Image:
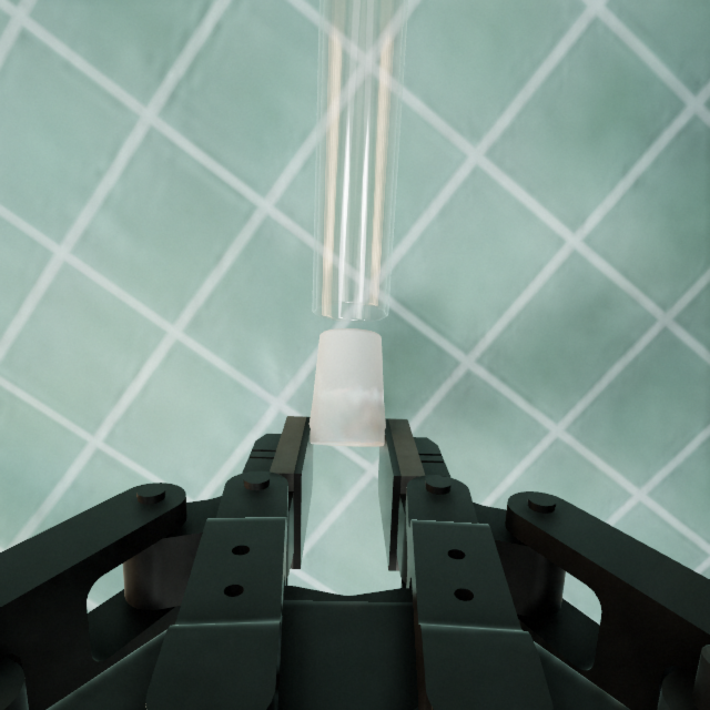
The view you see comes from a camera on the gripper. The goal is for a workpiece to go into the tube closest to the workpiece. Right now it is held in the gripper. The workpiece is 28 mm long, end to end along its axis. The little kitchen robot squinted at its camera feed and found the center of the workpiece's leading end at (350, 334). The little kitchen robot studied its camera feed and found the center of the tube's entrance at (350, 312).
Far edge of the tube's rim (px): (350, 304)
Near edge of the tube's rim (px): (349, 321)
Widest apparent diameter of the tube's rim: 70 px
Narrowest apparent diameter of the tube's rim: 17 px
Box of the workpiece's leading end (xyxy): [319, 327, 381, 341]
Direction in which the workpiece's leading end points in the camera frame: [0.03, -0.98, 0.19]
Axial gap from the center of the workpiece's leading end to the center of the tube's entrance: 5.2 mm
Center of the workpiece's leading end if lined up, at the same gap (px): (349, 331)
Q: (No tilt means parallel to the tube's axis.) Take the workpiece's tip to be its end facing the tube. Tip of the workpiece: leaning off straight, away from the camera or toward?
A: Away
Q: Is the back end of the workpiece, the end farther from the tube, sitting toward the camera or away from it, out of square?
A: Toward the camera
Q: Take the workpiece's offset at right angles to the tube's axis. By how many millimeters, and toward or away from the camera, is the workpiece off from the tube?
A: 3.1 mm toward the camera.
